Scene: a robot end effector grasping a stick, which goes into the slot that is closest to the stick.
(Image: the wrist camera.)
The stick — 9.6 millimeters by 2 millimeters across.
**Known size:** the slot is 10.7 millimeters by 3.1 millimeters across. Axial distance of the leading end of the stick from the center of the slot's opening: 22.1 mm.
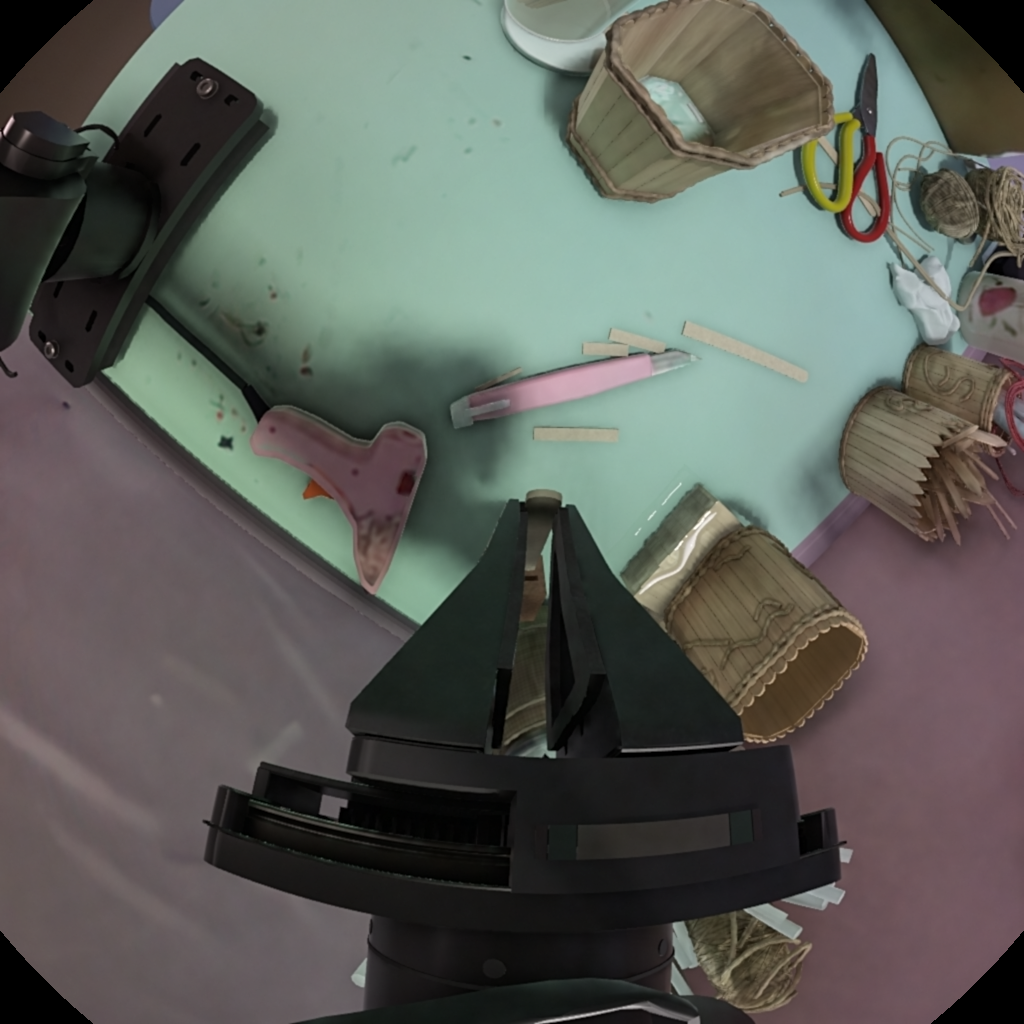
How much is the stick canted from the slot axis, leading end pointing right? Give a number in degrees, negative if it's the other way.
0
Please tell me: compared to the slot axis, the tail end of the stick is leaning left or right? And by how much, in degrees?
0°
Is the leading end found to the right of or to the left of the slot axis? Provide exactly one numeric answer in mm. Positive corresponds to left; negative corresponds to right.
3.7
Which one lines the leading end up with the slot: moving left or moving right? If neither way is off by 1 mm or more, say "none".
Right
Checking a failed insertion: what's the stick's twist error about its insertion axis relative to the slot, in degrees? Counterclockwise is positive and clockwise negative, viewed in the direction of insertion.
-7°
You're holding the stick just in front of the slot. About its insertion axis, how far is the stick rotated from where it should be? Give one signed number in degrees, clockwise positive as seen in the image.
+7°
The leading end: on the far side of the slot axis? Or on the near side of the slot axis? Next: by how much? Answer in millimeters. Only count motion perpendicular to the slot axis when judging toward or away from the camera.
Near side, 5.8 mm
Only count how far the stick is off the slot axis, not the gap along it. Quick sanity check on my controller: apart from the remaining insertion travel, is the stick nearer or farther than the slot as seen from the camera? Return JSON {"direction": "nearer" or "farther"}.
{"direction": "nearer"}
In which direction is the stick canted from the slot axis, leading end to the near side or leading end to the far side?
Far side
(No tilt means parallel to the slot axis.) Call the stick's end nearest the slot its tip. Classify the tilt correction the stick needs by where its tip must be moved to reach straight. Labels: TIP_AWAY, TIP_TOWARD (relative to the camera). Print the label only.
TIP_TOWARD
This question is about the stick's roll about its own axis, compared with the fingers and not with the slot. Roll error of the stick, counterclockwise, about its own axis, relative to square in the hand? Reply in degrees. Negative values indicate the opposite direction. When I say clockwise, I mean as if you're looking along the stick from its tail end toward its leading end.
0
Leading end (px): (524, 568)
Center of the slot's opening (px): (528, 578)
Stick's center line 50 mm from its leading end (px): (530, 546)
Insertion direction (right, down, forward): [-0.11, 0.52, 0.85]
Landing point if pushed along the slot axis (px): (518, 585)
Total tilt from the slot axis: 15°
